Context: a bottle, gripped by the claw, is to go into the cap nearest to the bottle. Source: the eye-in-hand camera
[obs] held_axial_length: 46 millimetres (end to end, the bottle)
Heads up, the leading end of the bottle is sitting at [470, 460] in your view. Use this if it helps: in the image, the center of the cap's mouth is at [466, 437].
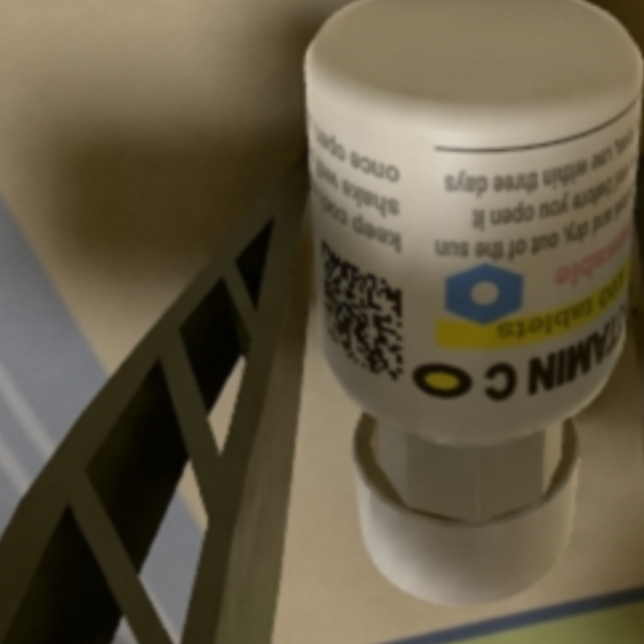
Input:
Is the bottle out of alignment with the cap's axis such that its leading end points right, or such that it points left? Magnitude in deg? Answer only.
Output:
0°

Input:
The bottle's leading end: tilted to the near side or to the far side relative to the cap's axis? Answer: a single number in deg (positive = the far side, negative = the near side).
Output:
-6

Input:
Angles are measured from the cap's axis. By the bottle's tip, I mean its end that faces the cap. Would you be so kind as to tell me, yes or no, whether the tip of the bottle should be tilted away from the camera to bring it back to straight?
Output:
Yes

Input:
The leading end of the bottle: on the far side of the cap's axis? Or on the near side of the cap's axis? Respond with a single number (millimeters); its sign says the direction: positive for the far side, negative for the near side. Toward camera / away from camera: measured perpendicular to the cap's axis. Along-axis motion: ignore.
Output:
-5

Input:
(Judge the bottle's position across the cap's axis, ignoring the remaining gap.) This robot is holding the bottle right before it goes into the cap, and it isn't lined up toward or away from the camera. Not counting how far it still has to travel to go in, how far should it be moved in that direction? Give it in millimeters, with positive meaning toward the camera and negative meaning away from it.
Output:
-5 mm
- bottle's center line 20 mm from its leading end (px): [472, 291]
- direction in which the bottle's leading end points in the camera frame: [-0.03, 0.87, 0.50]
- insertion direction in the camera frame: [-0.03, 0.81, 0.59]
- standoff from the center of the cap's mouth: 2 mm
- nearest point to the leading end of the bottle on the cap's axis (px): [466, 424]
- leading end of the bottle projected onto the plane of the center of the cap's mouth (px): [470, 473]
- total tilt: 6°
